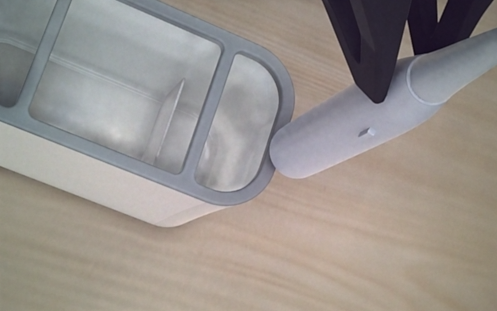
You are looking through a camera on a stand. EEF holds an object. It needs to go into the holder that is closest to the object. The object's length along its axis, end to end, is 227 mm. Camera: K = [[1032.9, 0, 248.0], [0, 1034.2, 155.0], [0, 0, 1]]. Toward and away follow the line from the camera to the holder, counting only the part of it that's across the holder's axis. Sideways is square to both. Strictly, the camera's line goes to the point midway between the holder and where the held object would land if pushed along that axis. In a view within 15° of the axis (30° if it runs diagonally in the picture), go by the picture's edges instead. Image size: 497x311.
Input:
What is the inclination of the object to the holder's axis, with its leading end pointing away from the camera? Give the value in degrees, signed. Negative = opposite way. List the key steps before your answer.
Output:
If it were straight, the object would be seen about 24° from end-on
It's seen about 19° from end-on
Its rear end leans 24 - 19 = 5° nearer to the camera, so its leading end points further from the camera
Answer: +5
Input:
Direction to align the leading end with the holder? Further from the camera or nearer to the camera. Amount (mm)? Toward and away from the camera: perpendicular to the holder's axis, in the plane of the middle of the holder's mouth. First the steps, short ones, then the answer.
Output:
Leading end at (294, 152), holder at (244, 125)
Gap along the axis ≈ 5.4 mm
Pushed straight in, it lands at (290, 154)
Its miss has a component of 26.1 px further from the camera
Scale that way ≈ 2.04 px/mm
Offset = 26.1 / 2.04 = 12.8 mm
Answer: nearer, 12.8 mm
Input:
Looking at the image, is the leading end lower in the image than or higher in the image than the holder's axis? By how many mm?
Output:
lower, 21.6 mm
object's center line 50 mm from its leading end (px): (331, 132)
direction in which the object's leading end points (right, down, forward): [-0.25, 0.15, 0.96]
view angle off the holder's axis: 23°
